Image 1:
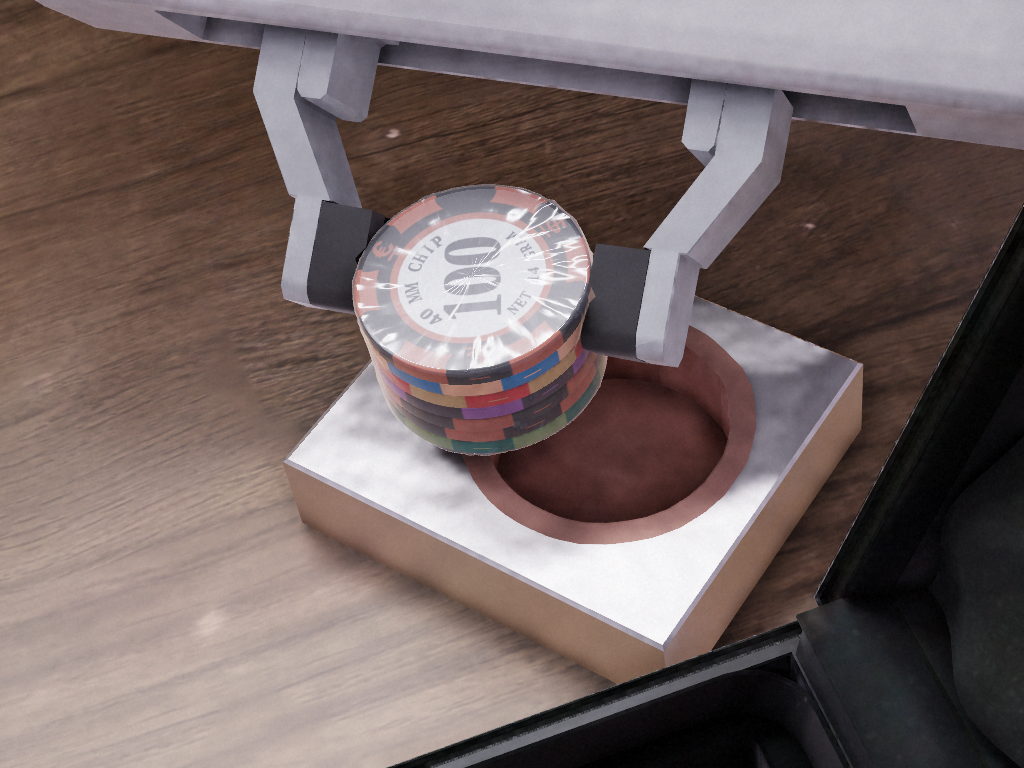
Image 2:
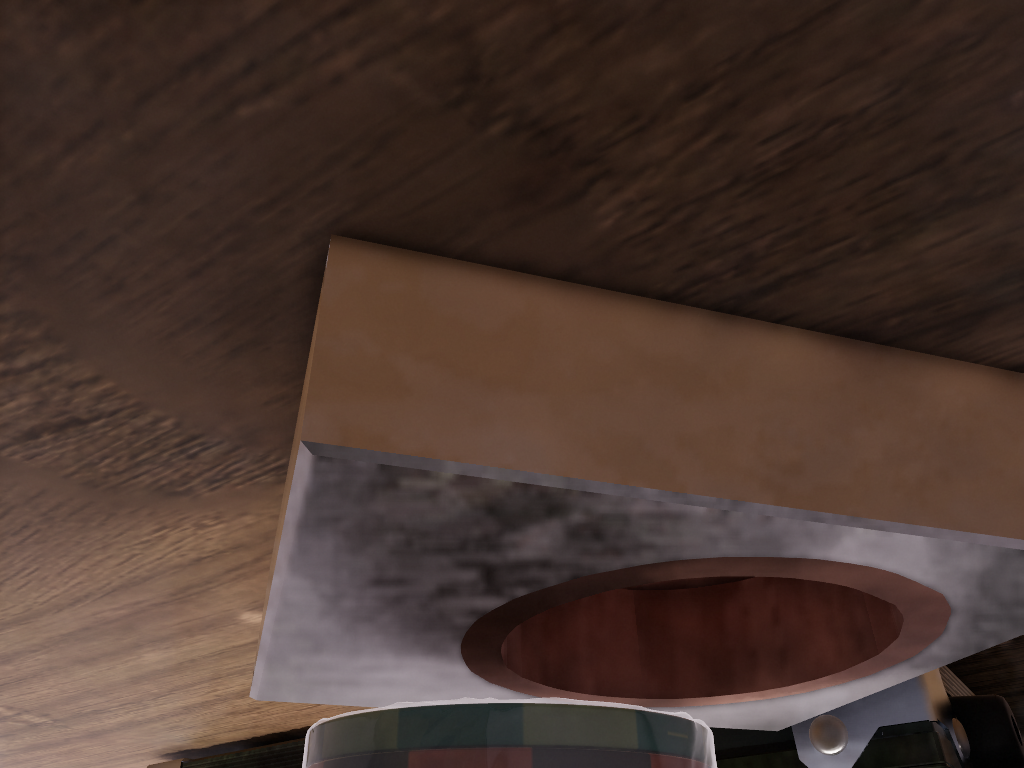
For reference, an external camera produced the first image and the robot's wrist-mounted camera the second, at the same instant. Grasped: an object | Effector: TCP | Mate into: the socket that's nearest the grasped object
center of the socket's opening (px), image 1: (607, 421)
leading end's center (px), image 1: (493, 361)
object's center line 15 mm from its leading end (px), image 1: (480, 310)
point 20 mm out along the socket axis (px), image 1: (598, 349)
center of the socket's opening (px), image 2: (696, 649)
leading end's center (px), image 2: (509, 729)
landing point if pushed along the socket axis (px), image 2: (508, 644)
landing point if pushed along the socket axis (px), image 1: (499, 392)
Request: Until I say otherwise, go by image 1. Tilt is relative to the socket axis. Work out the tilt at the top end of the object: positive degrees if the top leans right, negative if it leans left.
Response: -2.2°
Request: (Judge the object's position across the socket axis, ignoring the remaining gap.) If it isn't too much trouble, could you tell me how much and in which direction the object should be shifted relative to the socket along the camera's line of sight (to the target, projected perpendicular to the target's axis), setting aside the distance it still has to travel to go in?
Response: 10.6 mm toward the camera
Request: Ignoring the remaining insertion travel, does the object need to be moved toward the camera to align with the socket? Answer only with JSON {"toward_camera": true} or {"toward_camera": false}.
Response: {"toward_camera": true}
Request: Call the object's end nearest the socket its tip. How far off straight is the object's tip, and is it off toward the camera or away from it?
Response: 3.4°, away from the camera
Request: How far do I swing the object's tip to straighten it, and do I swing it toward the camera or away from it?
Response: 3.4°, toward the camera
